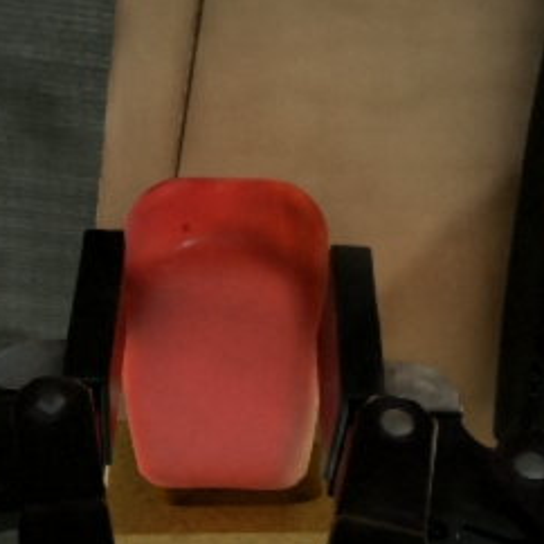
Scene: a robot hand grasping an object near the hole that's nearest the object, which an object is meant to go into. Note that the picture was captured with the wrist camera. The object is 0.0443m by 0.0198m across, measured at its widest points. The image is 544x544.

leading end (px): [222, 457]
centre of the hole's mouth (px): [238, 471]
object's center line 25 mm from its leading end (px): [222, 421]
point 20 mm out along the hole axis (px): [233, 430]
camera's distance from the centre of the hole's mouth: 27.7 cm
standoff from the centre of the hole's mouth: 0.8 cm
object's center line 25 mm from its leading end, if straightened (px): [215, 403]
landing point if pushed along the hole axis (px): [224, 472]

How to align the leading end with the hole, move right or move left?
right

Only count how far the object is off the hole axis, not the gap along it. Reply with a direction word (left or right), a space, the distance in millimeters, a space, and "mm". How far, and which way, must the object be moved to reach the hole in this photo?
right 4 mm

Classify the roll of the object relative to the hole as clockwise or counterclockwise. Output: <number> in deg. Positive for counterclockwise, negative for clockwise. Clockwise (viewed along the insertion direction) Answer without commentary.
-0.4

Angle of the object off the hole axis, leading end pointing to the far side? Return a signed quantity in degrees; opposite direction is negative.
12.5
